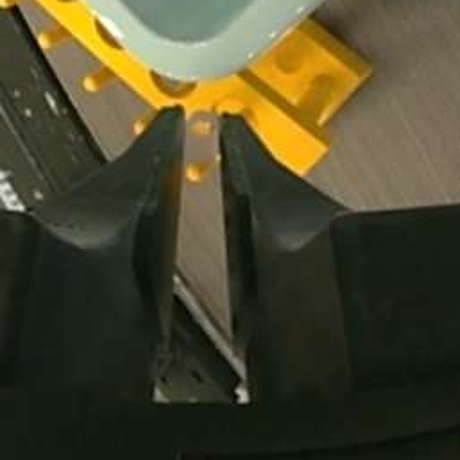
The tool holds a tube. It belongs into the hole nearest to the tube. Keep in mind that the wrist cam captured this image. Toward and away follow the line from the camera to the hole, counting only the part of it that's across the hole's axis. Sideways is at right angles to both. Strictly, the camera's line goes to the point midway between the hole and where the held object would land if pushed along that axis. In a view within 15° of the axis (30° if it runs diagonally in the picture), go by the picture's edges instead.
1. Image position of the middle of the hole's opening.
(233, 124)

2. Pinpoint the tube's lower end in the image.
(202, 123)

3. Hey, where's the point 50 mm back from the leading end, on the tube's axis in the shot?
(201, 133)

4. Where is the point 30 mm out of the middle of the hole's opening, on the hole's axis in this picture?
(201, 160)

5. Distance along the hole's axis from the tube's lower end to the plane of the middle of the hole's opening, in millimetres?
7.3 mm

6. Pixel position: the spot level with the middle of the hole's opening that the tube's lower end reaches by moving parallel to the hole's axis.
(210, 116)

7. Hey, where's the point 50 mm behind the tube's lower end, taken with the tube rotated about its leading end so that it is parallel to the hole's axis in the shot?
(136, 187)

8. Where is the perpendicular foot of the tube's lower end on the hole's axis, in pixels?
(226, 132)

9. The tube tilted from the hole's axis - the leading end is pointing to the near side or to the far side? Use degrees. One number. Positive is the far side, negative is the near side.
+34

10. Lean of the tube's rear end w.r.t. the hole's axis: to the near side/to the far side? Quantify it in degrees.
Near side, 34°

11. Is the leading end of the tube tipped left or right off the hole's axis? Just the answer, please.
Left

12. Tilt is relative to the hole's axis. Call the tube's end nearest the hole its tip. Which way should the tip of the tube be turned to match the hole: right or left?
Right

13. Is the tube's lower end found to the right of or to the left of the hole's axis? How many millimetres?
Left, 9.3 mm

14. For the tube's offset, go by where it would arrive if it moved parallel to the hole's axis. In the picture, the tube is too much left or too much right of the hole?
Too much left

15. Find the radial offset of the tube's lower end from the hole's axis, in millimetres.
10.3 mm
